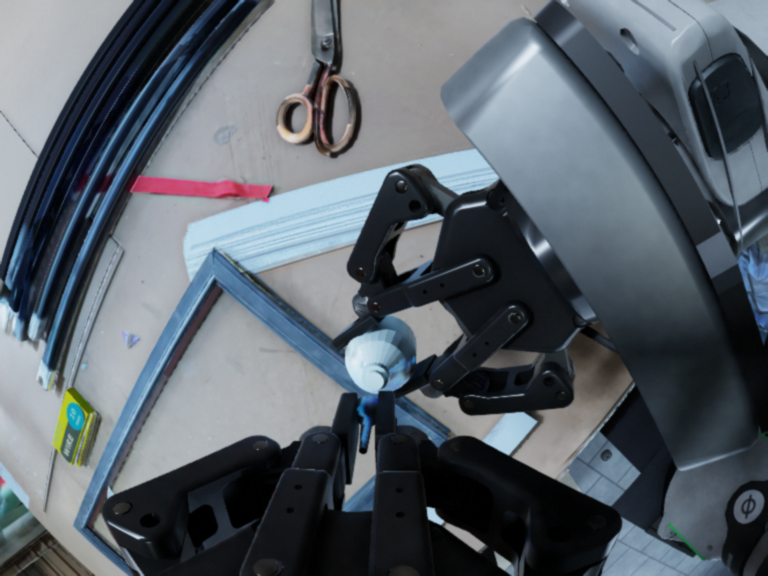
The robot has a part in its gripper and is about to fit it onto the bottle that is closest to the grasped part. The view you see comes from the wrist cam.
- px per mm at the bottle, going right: 2.2
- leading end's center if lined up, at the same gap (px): (371, 394)
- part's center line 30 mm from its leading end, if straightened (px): (361, 442)
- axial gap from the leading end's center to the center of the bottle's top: 16.5 mm
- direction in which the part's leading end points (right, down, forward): [0.04, -0.19, 0.98]
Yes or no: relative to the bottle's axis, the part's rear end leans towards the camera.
no
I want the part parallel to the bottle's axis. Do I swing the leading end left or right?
right
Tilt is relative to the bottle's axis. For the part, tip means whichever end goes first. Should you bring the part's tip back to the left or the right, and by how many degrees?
The right, 2°
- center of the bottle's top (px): (374, 381)
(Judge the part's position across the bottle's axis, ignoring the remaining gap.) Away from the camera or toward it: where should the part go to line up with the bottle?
Toward it
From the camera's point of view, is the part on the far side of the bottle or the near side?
The far side
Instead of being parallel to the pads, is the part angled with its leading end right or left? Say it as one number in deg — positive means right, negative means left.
1
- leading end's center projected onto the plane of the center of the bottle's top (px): (371, 394)
